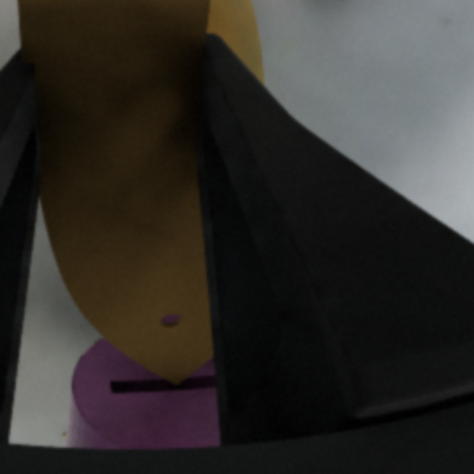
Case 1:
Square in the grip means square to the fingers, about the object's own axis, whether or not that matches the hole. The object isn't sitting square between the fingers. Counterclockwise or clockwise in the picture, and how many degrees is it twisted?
Counterclockwise, 7°
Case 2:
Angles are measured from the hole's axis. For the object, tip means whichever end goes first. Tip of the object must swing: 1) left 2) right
1
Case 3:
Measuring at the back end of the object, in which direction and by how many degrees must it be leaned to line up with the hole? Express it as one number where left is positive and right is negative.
-2°
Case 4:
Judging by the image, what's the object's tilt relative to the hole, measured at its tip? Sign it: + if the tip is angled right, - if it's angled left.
2°
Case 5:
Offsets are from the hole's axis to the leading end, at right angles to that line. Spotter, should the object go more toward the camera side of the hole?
No
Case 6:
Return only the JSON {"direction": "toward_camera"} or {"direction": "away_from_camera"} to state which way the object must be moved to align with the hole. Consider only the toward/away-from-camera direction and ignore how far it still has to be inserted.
{"direction": "away_from_camera"}
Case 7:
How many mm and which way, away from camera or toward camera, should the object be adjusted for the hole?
2.9 mm away from the camera.
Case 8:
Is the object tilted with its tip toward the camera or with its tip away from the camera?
It's tilted 11° with its tip away from the camera.
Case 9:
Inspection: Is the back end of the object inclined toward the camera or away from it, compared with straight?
The back end is inclined 11° toward the camera.
